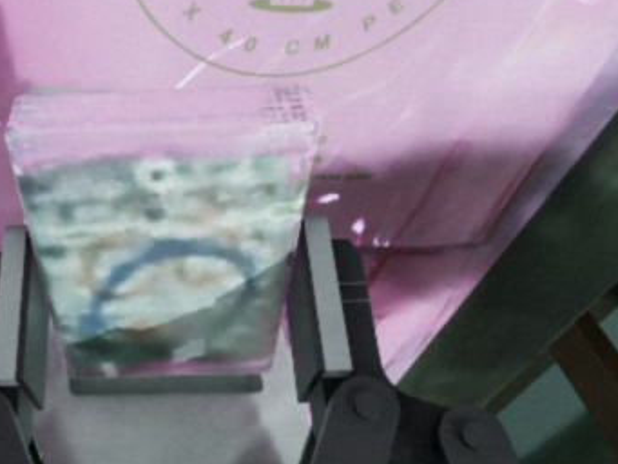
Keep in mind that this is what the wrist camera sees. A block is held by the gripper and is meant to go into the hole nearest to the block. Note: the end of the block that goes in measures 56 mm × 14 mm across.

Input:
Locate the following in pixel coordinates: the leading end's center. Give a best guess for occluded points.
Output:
[168, 358]
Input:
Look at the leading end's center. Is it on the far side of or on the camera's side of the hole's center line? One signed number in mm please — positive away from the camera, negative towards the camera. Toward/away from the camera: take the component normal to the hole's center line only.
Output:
-2
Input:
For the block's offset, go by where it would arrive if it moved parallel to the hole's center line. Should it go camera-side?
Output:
No.
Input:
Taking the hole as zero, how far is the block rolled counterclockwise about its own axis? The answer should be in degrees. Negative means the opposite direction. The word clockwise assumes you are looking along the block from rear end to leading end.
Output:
-5
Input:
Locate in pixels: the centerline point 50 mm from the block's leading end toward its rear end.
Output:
[164, 228]
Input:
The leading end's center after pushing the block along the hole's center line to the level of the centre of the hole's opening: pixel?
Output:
[163, 376]
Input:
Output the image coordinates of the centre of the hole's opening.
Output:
[166, 372]
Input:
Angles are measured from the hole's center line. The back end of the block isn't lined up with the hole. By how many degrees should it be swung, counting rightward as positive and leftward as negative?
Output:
+10°
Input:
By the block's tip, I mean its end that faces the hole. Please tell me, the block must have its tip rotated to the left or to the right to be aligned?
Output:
To the left.
